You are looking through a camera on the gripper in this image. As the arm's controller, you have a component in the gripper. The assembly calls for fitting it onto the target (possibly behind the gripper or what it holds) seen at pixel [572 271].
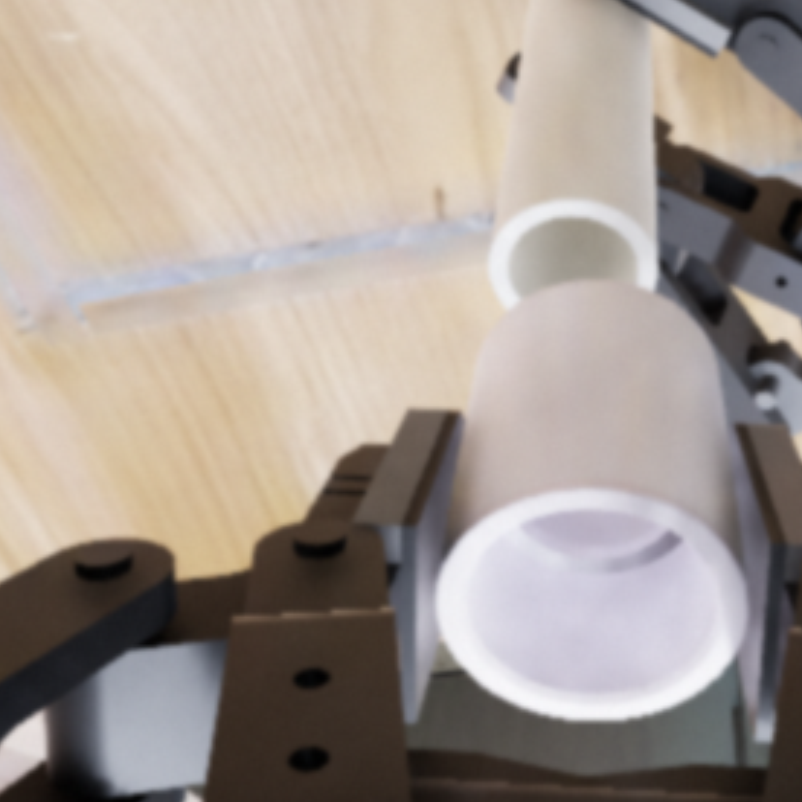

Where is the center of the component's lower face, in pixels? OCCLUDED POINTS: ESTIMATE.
(596, 384)
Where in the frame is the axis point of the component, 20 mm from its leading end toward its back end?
(594, 474)
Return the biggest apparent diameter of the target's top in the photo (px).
170
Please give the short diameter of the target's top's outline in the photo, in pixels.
134
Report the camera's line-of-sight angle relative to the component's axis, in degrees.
34
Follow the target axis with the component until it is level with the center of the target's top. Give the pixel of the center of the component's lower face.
(600, 264)
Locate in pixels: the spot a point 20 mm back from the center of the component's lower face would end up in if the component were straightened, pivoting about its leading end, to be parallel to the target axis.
(592, 491)
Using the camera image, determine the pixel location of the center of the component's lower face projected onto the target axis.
(564, 392)
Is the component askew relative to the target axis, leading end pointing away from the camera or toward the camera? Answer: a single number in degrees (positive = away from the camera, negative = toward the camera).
8
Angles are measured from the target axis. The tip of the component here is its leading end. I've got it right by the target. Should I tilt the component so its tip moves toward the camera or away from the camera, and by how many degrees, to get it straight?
Tip toward the camera, 8°
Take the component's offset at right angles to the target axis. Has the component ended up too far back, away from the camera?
No
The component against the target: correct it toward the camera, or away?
away
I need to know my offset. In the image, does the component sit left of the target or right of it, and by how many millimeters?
Right of it, 4 mm
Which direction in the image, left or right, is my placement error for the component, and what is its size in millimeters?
Right, 4 mm
